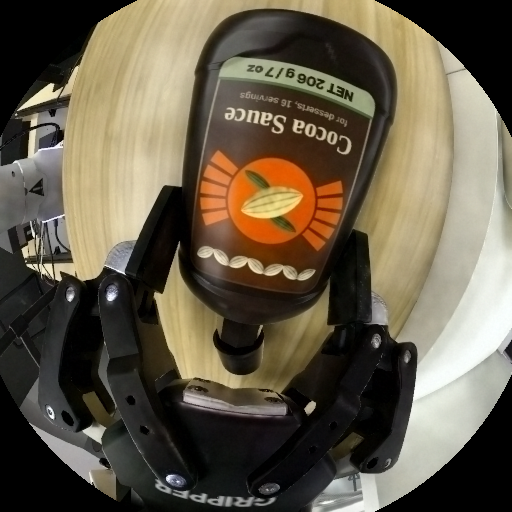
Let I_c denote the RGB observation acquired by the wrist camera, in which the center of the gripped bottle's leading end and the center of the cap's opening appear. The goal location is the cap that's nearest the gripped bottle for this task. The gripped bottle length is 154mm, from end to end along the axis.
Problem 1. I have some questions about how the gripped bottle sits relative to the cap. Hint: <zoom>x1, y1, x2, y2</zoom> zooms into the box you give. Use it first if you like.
<zoom>130, 210, 340, 420</zoom>
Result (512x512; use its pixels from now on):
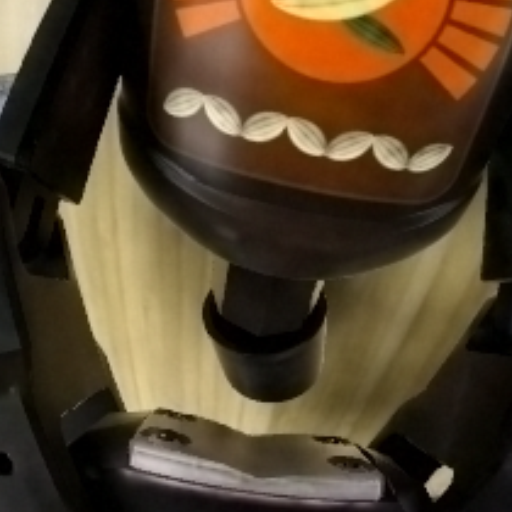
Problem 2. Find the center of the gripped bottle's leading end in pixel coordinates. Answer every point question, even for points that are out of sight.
[263, 293]
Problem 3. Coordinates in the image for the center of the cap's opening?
[263, 305]
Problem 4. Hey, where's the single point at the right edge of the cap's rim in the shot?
[318, 297]
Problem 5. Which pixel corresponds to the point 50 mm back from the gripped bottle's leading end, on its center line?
[307, 117]
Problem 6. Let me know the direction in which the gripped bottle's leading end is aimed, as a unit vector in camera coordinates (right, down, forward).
[-0.21, 0.86, 0.46]
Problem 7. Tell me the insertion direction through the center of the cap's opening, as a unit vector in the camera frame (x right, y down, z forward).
[0.04, 0.90, 0.43]
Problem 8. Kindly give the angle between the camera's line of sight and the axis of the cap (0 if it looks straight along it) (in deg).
42°
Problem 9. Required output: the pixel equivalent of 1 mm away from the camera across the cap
2.9
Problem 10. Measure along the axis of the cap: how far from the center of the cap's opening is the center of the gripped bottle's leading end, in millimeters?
4.3 mm
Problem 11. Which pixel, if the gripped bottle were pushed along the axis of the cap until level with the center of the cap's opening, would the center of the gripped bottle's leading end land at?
[265, 305]
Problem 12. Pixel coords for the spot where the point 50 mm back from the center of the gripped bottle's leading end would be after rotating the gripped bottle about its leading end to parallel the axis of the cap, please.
[239, 106]
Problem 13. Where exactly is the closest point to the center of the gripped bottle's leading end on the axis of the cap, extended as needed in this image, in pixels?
[262, 293]
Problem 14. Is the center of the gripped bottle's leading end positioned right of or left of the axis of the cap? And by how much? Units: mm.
Right, 0.4 mm
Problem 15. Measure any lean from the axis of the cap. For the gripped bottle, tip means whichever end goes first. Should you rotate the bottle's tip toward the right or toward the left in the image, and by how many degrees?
Toward the right, 14°
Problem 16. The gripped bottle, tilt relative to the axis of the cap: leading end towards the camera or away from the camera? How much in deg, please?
Away, 5°
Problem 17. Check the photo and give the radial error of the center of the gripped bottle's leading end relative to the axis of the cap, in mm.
0.4 mm
